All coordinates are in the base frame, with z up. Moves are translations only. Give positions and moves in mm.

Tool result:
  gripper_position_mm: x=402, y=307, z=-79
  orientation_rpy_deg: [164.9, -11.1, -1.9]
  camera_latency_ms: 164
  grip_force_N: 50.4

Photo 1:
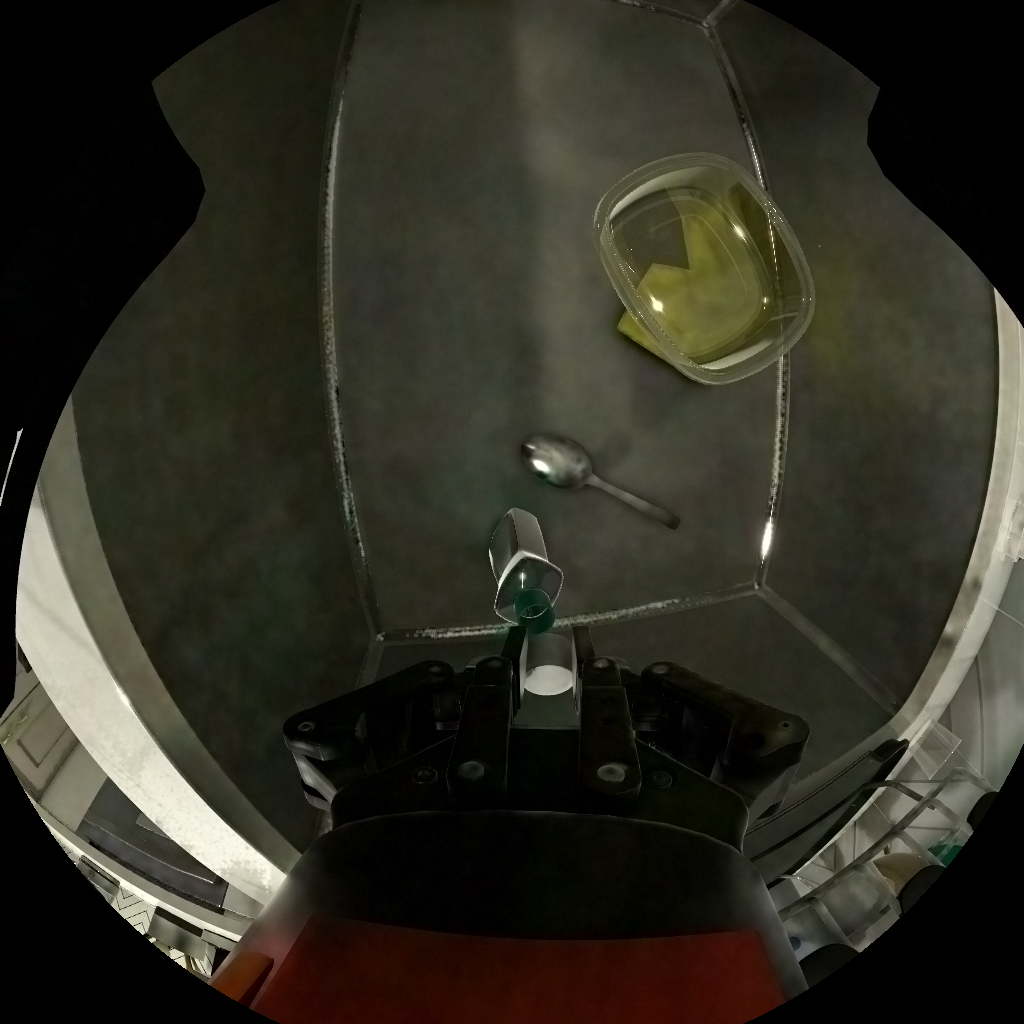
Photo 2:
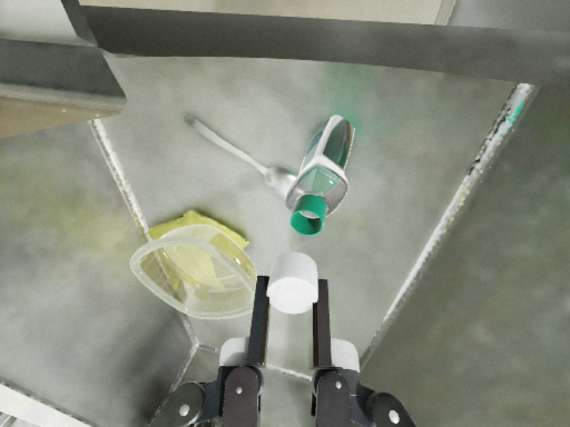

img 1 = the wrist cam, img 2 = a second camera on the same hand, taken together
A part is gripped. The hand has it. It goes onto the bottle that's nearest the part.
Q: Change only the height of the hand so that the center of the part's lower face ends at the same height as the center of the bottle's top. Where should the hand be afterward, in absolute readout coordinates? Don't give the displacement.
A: x=402, y=307, z=-110
